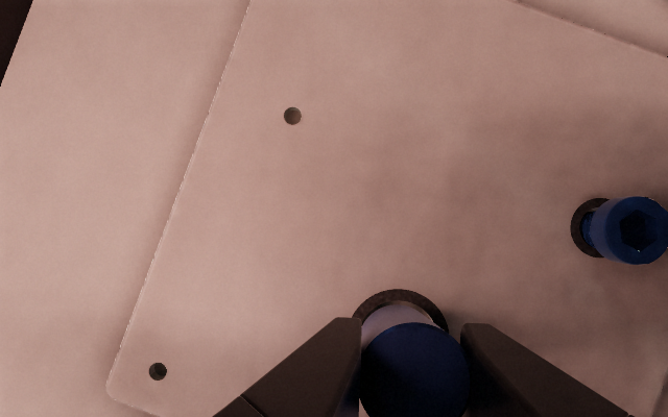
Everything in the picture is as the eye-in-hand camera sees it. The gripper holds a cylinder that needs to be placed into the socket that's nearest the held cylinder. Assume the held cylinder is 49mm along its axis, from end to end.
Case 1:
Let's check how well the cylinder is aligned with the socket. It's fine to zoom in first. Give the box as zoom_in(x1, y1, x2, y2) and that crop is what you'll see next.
zoom_in(270, 217, 470, 417)
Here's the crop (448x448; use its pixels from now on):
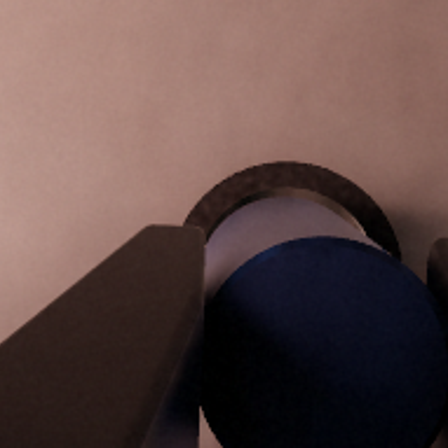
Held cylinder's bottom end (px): [284, 282]
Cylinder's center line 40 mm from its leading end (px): [316, 345]
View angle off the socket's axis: 11°
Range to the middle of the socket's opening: 15.1 cm
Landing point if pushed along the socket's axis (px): [281, 276]
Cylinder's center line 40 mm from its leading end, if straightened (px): [331, 387]
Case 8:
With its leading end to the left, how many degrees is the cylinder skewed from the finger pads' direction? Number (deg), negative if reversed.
0
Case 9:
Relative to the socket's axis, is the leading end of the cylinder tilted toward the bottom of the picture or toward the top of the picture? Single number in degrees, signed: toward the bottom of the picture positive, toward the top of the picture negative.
+4
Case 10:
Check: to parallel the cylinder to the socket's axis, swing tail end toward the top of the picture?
No
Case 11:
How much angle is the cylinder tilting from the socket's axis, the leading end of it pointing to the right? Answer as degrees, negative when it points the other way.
+1
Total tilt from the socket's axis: 4°
